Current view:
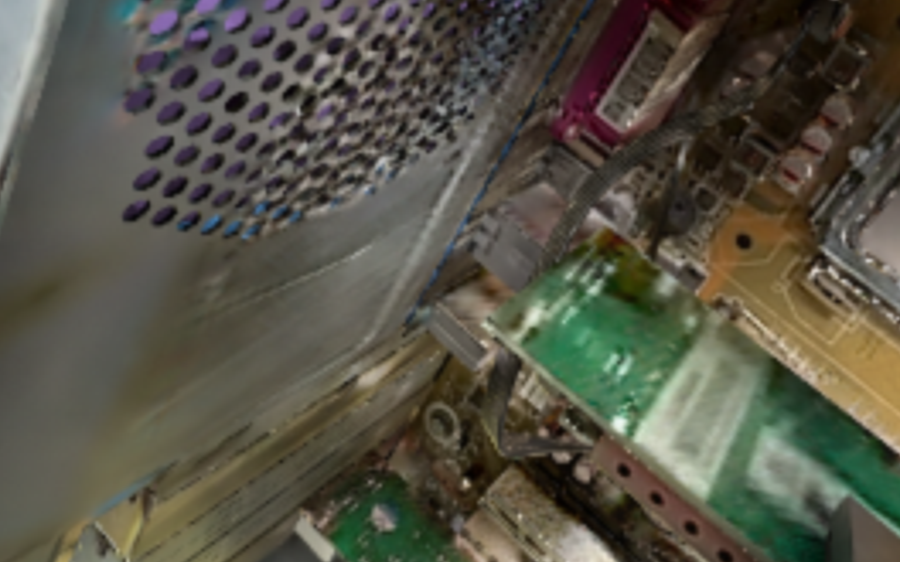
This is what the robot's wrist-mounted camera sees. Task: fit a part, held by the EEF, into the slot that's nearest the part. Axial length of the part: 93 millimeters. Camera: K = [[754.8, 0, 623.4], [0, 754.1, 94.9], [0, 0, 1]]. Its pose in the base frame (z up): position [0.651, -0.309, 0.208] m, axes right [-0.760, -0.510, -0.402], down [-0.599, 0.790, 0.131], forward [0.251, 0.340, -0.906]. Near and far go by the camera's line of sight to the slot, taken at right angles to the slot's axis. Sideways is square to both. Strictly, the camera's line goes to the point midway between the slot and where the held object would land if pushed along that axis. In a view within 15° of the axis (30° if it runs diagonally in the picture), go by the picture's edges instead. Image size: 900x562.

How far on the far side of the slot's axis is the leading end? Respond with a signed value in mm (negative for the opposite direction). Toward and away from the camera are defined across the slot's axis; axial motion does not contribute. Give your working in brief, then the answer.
Leading end at [543, 281], slot at [311, 99]
Gap along the axis ≈ 61.7 mm
Pushed straight in, it lands at [317, 87]
Its miss has a component of 5.1 px nearer to the camera
Scale that way ≈ 2.72 px/mm
Offset = 5.1 / 2.72 = 1.9 mm
Answer: -1.9

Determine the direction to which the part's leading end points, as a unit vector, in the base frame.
[1.00, 0.03, 0.04]

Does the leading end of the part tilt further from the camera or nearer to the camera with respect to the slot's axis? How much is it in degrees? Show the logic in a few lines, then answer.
If it were straight, the part would be seen about 79° from end-on
It's seen about 81° from end-on
Its tail end leans 81 - 79 = 2° further from the camera, so its leading end points nearer to the camera
Answer: Nearer, 2 degrees

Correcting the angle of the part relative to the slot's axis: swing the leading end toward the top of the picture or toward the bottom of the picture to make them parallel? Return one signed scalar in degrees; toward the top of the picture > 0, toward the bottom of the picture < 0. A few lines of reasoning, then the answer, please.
Leading end at [543, 281]
50 mm back along its center line: [770, 468]
If it were straight, that would be at [767, 475]
The difference has a component of 7.2 px toward the top of the picture
At about 6.22 px/mm, that's 7.2 / 6.22 = 1.2 mm
Its tail end leans asin(1.2 / 50) = 1° that way, so its leading end points toward the bottom of the picture
Answer: 1

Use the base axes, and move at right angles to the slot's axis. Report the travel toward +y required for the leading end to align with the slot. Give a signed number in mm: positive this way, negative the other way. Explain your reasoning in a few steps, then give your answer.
Move toward the bottom of the picture ≈ 2.7 mm, along [-0.02, 0.81, 0.58]
Move further from the camera ≈ 1.9 mm, along [-0.01, 0.58, -0.81]
y: 2.7 × 0.81 + 1.9 × 0.58 = 3.3 mm
Answer: 3.3

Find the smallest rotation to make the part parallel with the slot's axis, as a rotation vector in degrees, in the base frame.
[0, 2, 0]
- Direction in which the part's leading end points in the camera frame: [-0.79, -0.57, 0.22]
